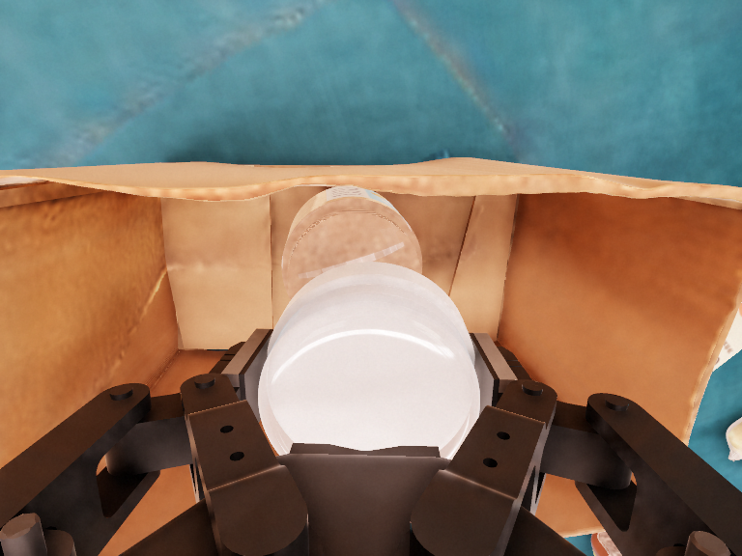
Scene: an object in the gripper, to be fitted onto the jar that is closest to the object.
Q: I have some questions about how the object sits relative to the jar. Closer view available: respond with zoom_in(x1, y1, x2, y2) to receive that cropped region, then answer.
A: zoom_in(240, 150, 620, 530)
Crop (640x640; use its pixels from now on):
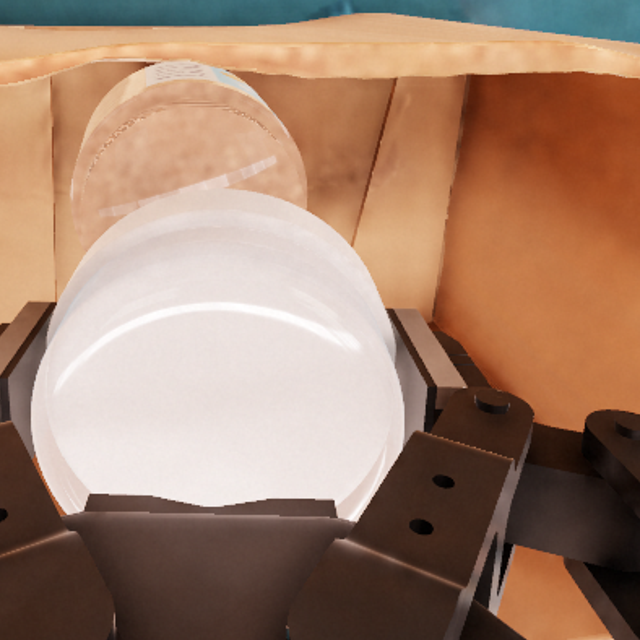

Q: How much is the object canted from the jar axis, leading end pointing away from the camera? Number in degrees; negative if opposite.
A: 3

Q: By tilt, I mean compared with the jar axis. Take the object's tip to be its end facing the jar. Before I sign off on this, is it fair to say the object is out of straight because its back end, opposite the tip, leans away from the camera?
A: No

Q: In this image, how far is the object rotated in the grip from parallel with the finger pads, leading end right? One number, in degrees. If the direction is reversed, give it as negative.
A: 1

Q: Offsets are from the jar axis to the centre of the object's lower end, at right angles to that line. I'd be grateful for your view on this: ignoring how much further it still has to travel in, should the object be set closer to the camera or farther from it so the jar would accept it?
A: closer

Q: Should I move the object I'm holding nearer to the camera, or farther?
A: I should move it nearer.
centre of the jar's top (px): (195, 219)
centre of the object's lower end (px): (221, 342)
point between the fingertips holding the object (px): (220, 344)
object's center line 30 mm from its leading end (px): (216, 426)
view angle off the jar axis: 21 deg
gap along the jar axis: 44.1 mm
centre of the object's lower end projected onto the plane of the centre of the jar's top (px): (204, 261)
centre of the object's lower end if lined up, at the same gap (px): (210, 292)
